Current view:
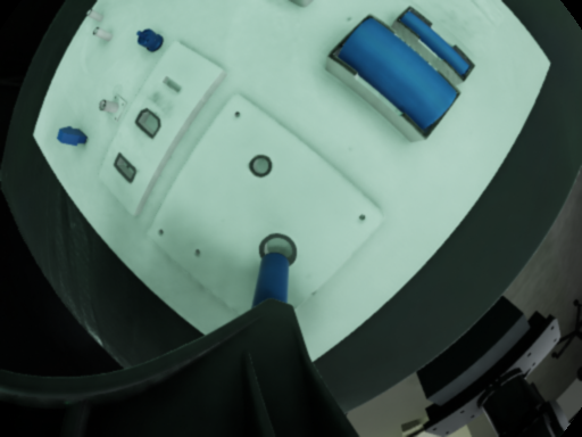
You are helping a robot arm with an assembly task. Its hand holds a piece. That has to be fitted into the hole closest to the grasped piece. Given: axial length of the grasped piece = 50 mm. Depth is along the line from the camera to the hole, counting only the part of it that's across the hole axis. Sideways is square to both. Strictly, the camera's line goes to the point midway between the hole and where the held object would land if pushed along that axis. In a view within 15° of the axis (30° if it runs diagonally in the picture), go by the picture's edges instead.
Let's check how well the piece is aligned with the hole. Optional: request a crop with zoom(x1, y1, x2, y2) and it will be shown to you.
zoom(220, 190, 340, 310)
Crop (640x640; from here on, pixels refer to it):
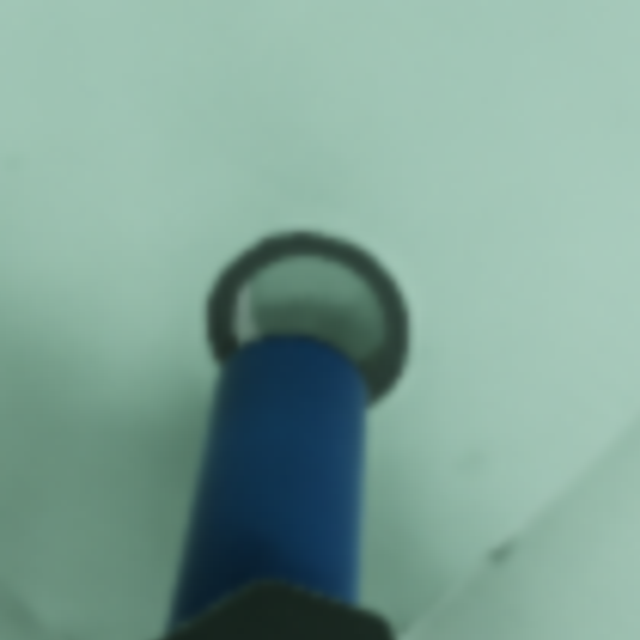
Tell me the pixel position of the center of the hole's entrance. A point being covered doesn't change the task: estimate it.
x=309, y=330
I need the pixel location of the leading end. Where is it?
x=291, y=392
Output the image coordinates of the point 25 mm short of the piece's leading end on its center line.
x=270, y=564
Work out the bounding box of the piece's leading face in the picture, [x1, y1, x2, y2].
[214, 330, 368, 451]
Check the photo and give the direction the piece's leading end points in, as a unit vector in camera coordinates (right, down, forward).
[0.02, -0.46, 0.89]
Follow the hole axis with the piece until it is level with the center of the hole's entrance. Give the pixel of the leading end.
x=303, y=363
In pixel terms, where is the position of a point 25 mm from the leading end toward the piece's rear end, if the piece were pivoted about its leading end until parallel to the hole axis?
x=244, y=508
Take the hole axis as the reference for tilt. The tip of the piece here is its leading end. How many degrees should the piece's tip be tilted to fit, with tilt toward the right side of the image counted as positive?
9.3°
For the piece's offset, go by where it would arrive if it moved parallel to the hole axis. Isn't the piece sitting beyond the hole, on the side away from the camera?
Yes
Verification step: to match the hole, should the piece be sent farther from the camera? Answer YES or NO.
NO
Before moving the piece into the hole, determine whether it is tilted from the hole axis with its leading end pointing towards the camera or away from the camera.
Towards
